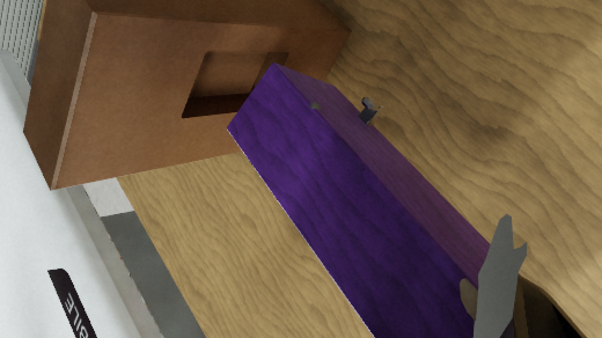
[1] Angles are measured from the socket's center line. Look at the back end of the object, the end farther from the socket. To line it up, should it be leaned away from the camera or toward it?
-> Away

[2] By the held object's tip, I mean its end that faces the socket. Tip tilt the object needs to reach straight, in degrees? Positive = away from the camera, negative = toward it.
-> -6°

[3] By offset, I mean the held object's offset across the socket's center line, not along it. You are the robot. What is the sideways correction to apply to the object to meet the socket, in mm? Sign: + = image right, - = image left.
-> -8 mm

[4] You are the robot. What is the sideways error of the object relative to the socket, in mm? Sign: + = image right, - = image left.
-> +8 mm

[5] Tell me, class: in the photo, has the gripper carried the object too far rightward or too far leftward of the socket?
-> It has carried it too far rightward.

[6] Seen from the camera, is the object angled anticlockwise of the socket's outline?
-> No
